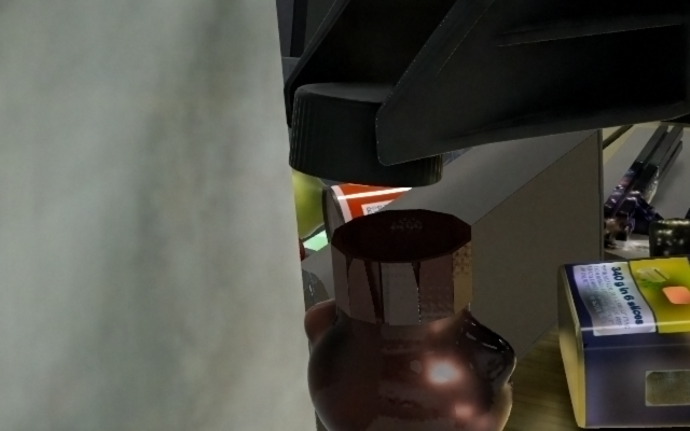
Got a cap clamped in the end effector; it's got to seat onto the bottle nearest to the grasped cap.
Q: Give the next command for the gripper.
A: Swing the cap's back end 8.9° to the left and 6.5° nearer to the camera, pivoting on its bottom. Move the cap 8 mm to the right and 16 mm nearer to the camera. Then guide it straight on.
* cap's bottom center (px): (364, 172)
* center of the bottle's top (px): (401, 234)
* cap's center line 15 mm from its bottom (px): (369, 112)
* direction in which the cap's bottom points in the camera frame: [-0.09, 0.96, 0.26]
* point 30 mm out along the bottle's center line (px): (394, 112)
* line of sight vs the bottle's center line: 67.5°
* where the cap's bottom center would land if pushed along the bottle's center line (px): (367, 212)
